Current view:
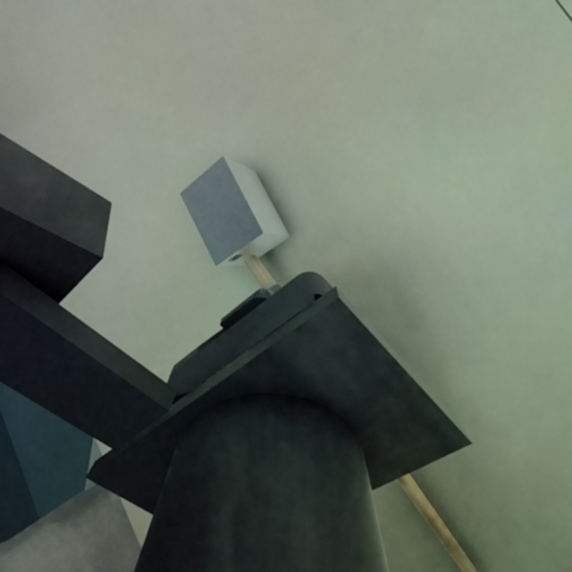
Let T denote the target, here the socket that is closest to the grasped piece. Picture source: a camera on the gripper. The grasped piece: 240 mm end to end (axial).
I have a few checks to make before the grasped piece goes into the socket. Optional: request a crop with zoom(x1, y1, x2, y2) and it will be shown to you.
zoom(190, 200, 290, 300)
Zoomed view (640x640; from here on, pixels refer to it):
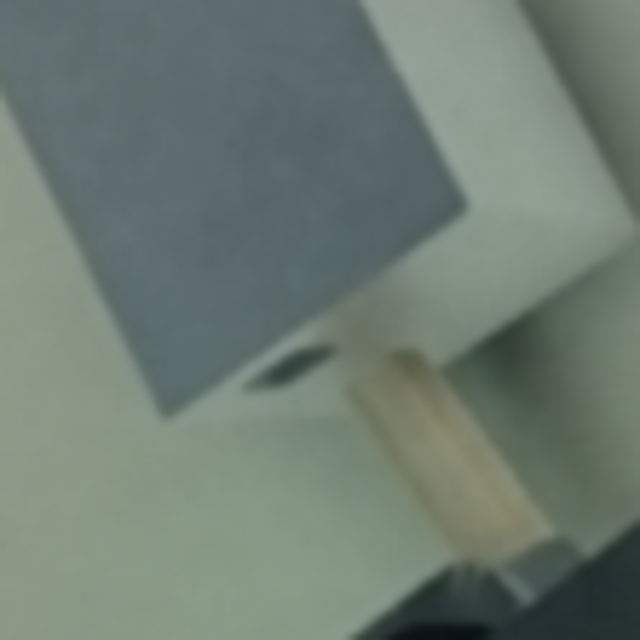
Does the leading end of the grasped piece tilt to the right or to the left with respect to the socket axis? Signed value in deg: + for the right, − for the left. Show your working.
Leading end at (378, 370)
20 mm back along its center line: (502, 544)
If it were straight, that would be at (476, 560)
The difference has a component of 29.9 px to the right
At about 11.1 px/mm, that's 29.9 / 11.1 = 2.7 mm
Its rear end leans asin(2.7 / 20) = 8° that way, so its leading end points to the left
Answer: -8
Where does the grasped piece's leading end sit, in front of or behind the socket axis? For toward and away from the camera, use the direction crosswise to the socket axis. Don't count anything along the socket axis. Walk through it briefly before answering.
Leading end at (378, 370), socket at (290, 368)
Gap along the axis ≈ 2.4 mm
Pushed straight in, it lands at (366, 347)
Its miss has a component of 14.8 px away from the viewer
Scale that way ≈ 3.0 px/mm
Offset = 14.8 / 3.0 = 4.9 mm
Answer: behind
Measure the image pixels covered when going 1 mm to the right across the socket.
11.3
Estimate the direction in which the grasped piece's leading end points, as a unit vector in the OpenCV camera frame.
[-0.57, -0.81, 0.15]
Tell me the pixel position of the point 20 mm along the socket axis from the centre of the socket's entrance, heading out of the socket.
(390, 564)
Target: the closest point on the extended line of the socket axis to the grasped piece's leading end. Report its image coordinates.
(302, 391)
